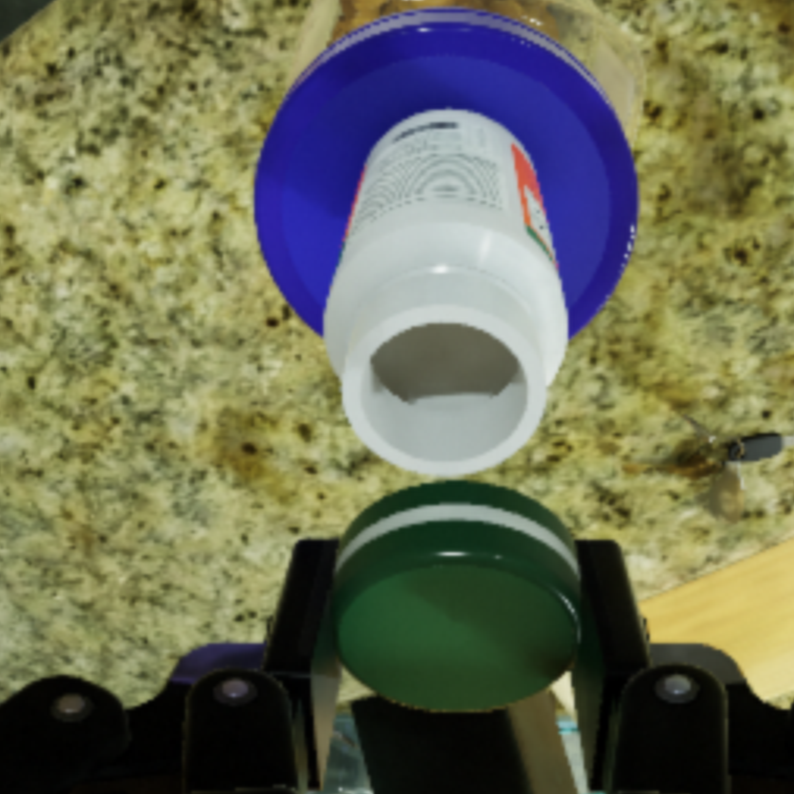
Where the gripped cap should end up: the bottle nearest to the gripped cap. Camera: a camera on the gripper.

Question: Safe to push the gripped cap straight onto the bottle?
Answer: Not yet. Shift the gripped cap 2.7 mm left and 9.5 mm to the near side. Then guide it straight on.

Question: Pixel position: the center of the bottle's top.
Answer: [444, 395]

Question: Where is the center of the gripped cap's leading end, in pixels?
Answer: [457, 570]

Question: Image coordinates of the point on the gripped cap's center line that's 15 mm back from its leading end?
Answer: [455, 644]

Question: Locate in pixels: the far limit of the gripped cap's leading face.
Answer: [455, 645]

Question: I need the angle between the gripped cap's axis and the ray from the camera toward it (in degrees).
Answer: 46.5 degrees

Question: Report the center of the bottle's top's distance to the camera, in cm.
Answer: 16.7 cm

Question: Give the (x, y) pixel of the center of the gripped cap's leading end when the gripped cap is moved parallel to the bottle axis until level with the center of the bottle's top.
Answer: [458, 437]

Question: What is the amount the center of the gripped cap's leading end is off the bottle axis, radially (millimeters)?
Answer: 9.9 mm
